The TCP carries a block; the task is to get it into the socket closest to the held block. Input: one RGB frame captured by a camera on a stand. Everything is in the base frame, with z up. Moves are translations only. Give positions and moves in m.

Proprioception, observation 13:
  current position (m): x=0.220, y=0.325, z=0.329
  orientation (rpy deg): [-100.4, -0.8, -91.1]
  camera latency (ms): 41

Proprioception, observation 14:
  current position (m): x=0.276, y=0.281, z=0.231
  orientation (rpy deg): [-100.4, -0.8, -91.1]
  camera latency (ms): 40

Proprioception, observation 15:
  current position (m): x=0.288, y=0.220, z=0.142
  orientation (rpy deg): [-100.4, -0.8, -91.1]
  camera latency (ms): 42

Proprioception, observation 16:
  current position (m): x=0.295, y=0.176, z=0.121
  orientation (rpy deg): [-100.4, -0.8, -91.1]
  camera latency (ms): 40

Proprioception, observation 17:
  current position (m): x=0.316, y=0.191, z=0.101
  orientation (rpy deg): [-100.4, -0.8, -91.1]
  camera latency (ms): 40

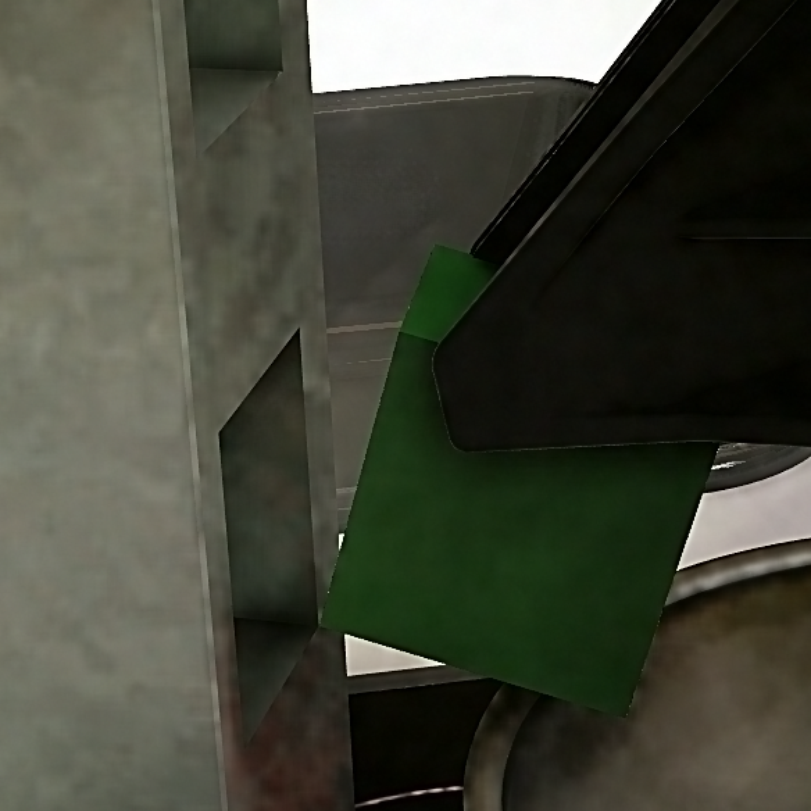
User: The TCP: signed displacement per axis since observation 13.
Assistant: x=0.096, y=-0.134, z=-0.228
